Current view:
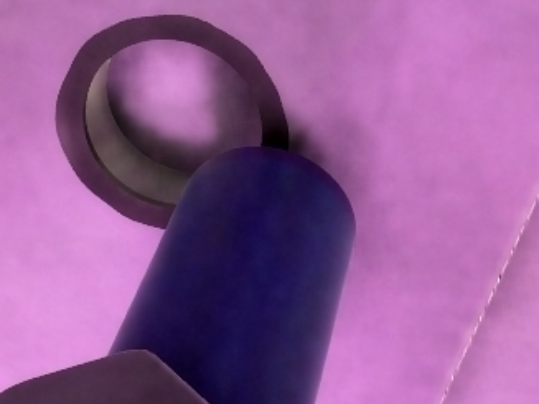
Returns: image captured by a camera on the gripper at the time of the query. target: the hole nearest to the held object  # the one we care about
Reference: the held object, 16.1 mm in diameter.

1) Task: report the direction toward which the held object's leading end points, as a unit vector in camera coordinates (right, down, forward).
[0.29, -0.55, 0.78]
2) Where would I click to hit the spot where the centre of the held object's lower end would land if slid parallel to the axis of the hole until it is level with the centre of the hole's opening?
(275, 199)
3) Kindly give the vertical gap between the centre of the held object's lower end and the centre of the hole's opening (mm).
4.2
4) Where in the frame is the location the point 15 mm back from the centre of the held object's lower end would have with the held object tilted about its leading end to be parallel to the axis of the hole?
(235, 307)
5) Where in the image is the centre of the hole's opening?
(170, 126)
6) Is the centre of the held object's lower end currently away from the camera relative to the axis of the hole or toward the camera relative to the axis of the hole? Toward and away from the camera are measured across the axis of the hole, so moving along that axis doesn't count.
away
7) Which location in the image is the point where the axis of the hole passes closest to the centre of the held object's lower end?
(159, 145)
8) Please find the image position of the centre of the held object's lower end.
(267, 220)
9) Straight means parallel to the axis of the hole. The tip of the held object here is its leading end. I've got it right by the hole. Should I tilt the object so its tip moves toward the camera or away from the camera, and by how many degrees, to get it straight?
Tip away from the camera, 6.0°
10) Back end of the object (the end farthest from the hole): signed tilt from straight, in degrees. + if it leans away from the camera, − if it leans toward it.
6.0°
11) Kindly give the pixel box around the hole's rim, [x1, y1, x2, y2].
[83, 39, 261, 208]
